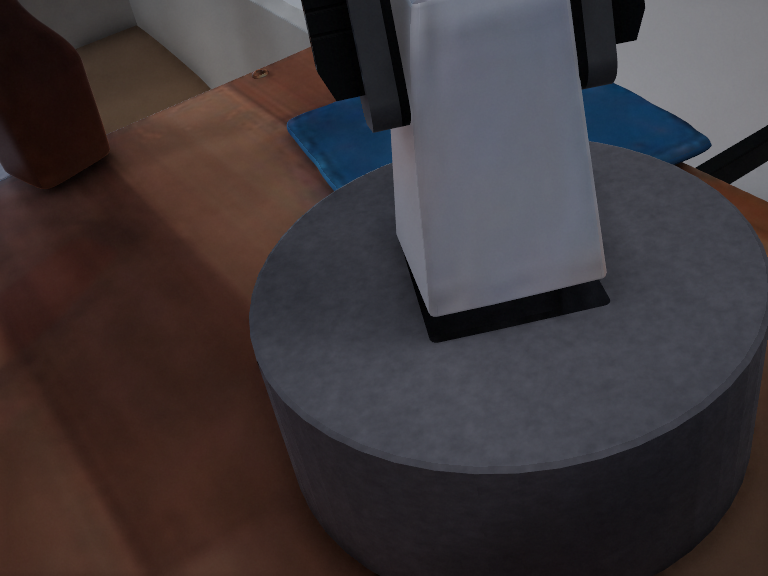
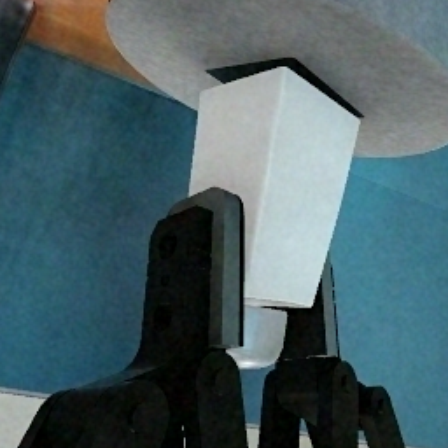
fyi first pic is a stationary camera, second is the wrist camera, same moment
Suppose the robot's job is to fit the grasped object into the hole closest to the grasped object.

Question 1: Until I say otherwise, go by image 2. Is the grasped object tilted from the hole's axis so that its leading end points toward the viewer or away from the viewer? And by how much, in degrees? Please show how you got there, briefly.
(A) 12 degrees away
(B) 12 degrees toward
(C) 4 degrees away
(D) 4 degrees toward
If it were straight, the grasped object would be seen about 70° from end-on
It's seen about 66° from end-on
Its back end leans 70 - 66 = 4° toward the viewer, so its leading end points away from the viewer
Final answer: C
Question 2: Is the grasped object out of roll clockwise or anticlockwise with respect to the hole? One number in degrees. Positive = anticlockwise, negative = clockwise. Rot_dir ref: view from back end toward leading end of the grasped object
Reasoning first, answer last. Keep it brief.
Across its leading end, its midline runs from (237, 77) to (317, 127)
Matched to the hole, that would run from (239, 77) to (315, 127)
So it's rolled about 2° anticlockwise
Final answer: 2
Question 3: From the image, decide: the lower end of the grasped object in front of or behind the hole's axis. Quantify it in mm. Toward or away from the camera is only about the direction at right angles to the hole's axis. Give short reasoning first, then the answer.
Image 2: leading end at (280, 104), hole at (285, 94)
Image 1: leading end at (494, 255), hole at (498, 268)
Let g be the gap along the axis, d the offset away from image 2's camera, and s the offset to the right in image 2
s ≈ -0.5 mm
In image 2 it looks 3.3 mm out along the axis: 0.93 g + 0.37 d = 3.3
In image 1 it looks -0.4 mm across the axis (right is positive): 0.81 d + 0.59 s = -0.4
Solving: g = 3.6 mm, d = -0.1 mm
Final answer: in front, 0.1 mm
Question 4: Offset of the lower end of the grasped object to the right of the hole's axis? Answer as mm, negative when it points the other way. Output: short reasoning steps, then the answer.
Leading end at (280, 104), hole at (285, 94)
Gap along the axis ≈ 3.7 mm
Pushed straight in, it lands at (284, 93)
Its miss has a component of 1.5 px to the left
Scale that way ≈ 3.42 px/mm
Offset = 1.5 / 3.42 = 0.4 mm
Final answer: -0.4
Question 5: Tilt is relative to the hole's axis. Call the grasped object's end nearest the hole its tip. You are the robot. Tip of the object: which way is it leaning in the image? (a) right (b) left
b
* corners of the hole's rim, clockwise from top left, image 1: (399, 238), (556, 203), (612, 303), (430, 344)
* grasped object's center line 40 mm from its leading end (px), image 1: (474, 64)
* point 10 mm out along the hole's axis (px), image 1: (494, 229)
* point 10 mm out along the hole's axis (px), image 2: (276, 125)
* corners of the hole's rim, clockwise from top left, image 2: (202, 70), (293, 56), (366, 117), (280, 121)
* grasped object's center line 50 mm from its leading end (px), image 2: (250, 275)
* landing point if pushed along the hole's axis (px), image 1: (496, 269)
